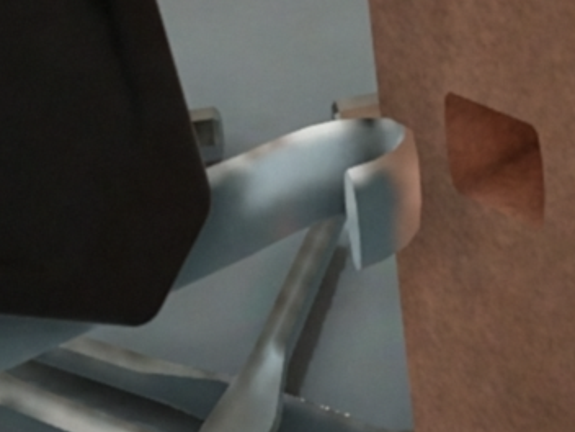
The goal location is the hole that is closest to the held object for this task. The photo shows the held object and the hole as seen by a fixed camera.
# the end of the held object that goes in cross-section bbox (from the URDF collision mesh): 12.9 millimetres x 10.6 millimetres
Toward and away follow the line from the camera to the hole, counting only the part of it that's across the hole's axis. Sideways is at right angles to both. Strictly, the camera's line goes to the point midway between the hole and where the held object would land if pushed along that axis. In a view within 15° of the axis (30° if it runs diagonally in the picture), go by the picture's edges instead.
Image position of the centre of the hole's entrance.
(493, 160)
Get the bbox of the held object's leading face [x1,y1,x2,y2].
[386, 114, 433, 219]
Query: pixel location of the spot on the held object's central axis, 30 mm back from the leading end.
(110, 298)
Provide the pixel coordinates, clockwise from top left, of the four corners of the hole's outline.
(441, 88), (540, 127), (547, 234), (450, 189)
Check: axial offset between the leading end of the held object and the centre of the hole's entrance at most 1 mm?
no
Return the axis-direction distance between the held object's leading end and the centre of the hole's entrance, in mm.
9.3 mm
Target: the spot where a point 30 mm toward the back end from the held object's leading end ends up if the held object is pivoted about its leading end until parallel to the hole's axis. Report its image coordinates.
(124, 317)
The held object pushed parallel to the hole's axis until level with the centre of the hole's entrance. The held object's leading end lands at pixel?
(477, 130)
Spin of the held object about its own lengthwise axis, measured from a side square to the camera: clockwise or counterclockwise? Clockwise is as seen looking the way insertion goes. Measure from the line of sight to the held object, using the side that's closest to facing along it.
clockwise
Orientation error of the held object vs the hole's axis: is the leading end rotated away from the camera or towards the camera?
towards
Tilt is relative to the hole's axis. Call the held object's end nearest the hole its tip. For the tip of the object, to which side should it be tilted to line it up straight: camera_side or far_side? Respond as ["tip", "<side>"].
["tip", "far_side"]
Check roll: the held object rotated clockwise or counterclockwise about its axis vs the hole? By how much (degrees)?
counterclockwise, 1 degree
